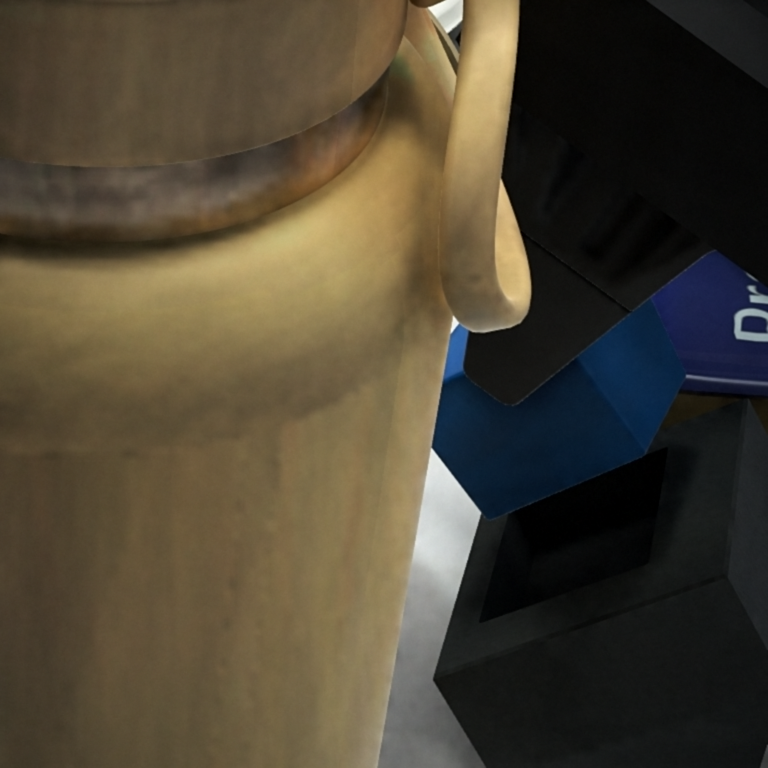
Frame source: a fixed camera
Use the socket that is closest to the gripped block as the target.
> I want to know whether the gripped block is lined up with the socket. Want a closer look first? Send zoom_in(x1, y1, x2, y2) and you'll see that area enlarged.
zoom_in(318, 318, 768, 768)
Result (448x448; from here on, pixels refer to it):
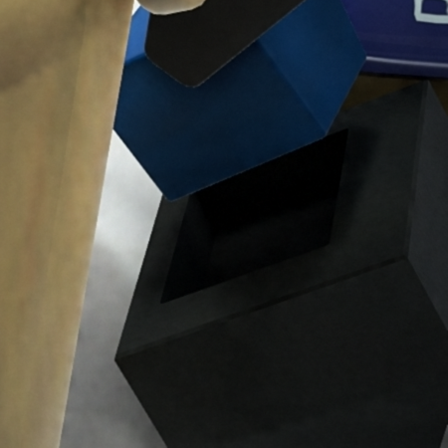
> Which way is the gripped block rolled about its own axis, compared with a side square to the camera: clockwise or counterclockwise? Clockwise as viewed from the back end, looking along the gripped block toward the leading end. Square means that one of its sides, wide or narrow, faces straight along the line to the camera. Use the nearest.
clockwise
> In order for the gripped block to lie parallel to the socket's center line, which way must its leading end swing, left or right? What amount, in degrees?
left, 1°
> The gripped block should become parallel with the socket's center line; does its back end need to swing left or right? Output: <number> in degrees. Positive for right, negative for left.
1
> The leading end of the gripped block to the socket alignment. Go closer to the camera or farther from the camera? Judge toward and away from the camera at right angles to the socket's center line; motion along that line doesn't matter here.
farther
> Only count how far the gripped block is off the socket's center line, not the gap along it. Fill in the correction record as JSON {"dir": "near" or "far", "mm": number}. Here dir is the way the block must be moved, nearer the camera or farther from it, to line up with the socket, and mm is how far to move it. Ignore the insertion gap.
{"dir": "far", "mm": 5.8}
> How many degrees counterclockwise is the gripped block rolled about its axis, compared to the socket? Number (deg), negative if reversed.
-4
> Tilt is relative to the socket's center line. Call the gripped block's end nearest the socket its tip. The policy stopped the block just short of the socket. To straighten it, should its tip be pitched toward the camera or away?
Its tip should be pitched away from the camera.
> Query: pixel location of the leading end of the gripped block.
(270, 129)
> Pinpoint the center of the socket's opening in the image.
(256, 213)
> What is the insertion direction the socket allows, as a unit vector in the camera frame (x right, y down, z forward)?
[0.48, 0.81, 0.34]
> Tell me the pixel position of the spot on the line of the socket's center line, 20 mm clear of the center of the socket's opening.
(208, 128)
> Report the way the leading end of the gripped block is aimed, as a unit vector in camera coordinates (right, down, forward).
[0.50, 0.84, 0.20]
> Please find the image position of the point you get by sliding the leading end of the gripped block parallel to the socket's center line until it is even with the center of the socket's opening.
(309, 199)
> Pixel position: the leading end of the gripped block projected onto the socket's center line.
(217, 144)
